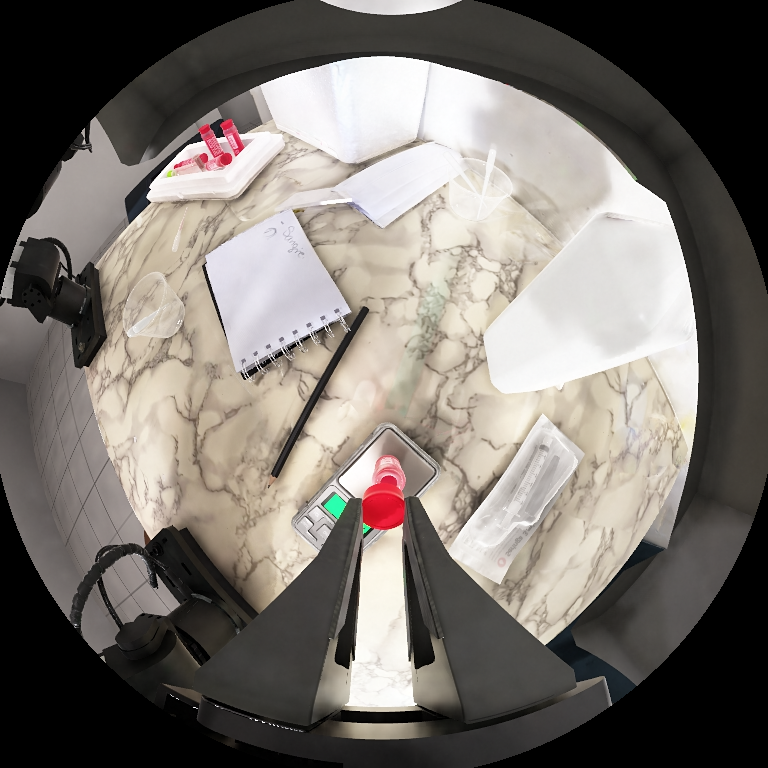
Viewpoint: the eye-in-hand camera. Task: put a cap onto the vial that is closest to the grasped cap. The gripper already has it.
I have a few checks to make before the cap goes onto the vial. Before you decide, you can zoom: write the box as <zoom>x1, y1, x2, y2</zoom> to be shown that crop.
<zoom>360, 440, 460, 540</zoom>
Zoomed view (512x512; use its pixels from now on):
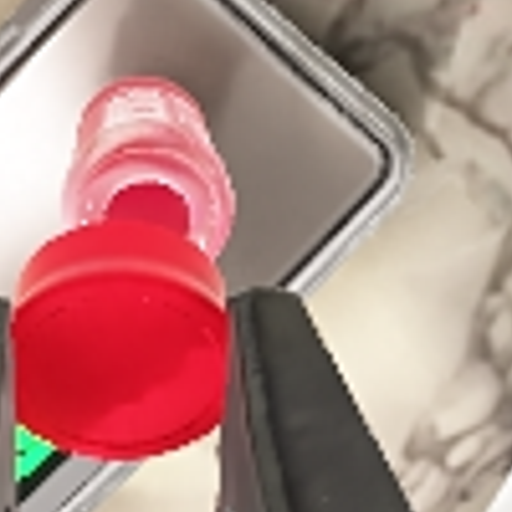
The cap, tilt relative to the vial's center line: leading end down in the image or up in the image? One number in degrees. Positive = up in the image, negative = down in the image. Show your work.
Leading end at (120, 301)
10 mm back along its center line: (119, 385)
If it were straight, that would be at (119, 337)
The difference has a component of 51.0 px down in the image
At about 13.13 px/mm, that's 51.0 / 13.13 = 3.9 mm
Its tail end leans asin(3.9 / 10) = 23° that way, so its leading end points up in the image
Answer: +23
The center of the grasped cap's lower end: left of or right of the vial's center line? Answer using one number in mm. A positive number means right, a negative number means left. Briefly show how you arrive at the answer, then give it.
Leading end at (120, 301), vial at (148, 226)
Gap along the axis ≈ 35.4 mm
Pushed straight on, it lands at (121, 211)
Its miss has a component of 26.9 px left
Scale that way ≈ 9.86 px/mm
Offset = 26.9 / 9.86 = 2.7 mm
Answer: -2.7
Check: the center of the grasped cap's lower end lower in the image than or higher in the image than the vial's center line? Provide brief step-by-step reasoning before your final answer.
Leading end at (120, 301), vial at (148, 226)
Gap along the axis ≈ 35.4 mm
Pushed straight on, it lands at (121, 211)
Its miss has a component of 14.5 px up in the image
Scale that way ≈ 9.44 px/mm
Offset = 14.5 / 9.44 = 1.5 mm
Answer: Higher
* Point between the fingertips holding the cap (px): (119, 341)
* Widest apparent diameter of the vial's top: 154 px
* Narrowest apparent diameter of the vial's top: 146 px
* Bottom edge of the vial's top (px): (148, 299)
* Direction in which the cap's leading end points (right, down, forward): [0.00, -0.24, 0.97]
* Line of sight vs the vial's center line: 12°
